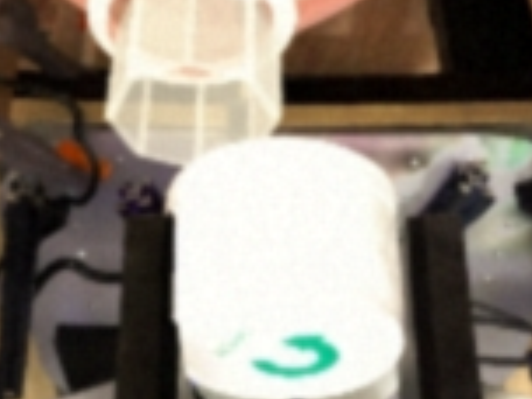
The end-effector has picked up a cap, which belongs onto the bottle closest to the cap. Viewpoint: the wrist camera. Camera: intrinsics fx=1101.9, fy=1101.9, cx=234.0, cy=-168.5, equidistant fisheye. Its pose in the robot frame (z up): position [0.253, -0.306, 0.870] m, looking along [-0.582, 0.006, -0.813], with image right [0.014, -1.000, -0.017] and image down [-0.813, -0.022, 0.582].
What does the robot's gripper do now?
Move the cap 1.24 cm to the left and 0.12 cm nearer to the camera. Then push it straight on.
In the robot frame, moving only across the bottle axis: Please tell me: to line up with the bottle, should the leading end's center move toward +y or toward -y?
+y
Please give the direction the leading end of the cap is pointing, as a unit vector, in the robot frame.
[-0.01, 0.00, -1.00]
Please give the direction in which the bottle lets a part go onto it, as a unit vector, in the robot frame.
[0.00, 0.00, -1.00]
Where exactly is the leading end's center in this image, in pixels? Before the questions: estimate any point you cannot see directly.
(281, 206)
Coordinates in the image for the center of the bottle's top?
(193, 117)
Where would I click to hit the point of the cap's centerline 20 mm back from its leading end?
(282, 333)
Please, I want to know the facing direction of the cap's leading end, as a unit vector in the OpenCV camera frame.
[0.02, -0.57, 0.82]
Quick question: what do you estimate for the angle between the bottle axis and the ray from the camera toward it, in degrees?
51 degrees
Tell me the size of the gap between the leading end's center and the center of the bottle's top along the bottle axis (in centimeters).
1.44 cm
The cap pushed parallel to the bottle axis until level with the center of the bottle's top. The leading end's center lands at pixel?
(280, 124)
